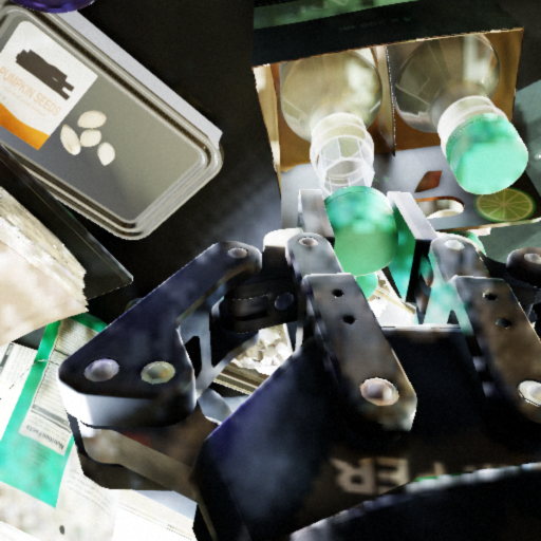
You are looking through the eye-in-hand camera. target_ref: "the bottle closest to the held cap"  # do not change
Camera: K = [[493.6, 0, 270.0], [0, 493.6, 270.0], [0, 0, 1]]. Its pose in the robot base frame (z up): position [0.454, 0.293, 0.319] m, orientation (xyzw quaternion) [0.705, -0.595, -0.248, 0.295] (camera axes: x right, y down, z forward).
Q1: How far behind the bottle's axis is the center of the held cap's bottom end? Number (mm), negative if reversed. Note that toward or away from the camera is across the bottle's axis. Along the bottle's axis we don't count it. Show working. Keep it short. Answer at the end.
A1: Leading end at (353, 215), bottle at (346, 179)
Gap along the axis ≈ 24.0 mm
Pushed straight on, it lands at (345, 174)
Its miss has a component of 5.1 px toward the viewer
Scale that way ≈ 2.18 px/mm
Offset = 5.1 / 2.18 = 2.3 mm
Answer: -2.3

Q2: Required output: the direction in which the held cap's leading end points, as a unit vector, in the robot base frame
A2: [0.01, 0.00, -1.00]

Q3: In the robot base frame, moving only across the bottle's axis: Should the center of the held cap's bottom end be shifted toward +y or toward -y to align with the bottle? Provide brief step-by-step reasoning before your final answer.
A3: Move to the right ≈ 0.1 mm, along [0.42, -0.91, 0.00]
Move away from the viewer ≈ 2.3 mm, along [-0.91, -0.42, 0.00]
y: 0.1 × -0.91 + 2.3 × -0.42 = -1.1 mm
Answer: -y

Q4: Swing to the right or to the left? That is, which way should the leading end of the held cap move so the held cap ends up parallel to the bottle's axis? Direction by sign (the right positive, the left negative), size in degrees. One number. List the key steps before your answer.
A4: Leading end at (353, 215)
10 mm back along its center line: (357, 234)
If it were straight, that would be at (357, 234)
The difference has a component of 0.1 px to the left
At about 3.11 px/mm, that's 0.1 / 3.11 = 0.0 mm
Its back end leans asin(0.0 / 10) = 0° that way
Answer: 0

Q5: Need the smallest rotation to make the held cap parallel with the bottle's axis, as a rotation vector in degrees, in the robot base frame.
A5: [0, 1, 0]

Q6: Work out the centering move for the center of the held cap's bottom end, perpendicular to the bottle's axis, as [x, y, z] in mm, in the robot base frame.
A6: [-2.1, -1.0, 0.0]

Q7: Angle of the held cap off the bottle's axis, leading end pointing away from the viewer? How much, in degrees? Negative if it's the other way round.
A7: -1

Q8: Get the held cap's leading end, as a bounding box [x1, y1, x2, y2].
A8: [316, 185, 390, 242]

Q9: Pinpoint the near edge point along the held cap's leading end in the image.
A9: (348, 186)

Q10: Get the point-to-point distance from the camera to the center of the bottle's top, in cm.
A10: 19.2 cm

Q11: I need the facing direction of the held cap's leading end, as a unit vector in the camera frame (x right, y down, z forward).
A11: [0.00, -0.72, 0.69]

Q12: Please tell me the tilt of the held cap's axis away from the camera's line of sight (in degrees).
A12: 41

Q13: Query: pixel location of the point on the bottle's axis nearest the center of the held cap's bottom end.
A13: (354, 220)
